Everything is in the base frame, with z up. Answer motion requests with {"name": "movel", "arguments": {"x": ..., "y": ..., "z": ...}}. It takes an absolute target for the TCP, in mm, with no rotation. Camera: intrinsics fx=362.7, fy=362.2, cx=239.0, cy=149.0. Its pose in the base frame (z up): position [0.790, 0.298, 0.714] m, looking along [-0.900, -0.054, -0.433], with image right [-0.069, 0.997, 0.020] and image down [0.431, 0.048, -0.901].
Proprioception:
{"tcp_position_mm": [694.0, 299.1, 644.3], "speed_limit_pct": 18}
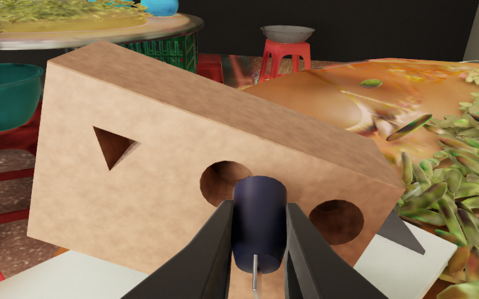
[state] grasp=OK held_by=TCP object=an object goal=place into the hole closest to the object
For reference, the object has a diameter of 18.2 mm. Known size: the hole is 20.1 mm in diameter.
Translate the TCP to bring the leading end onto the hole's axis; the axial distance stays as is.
{"name": "movel", "arguments": {"x": 694.0, "y": 287.9, "z": 644.0}}
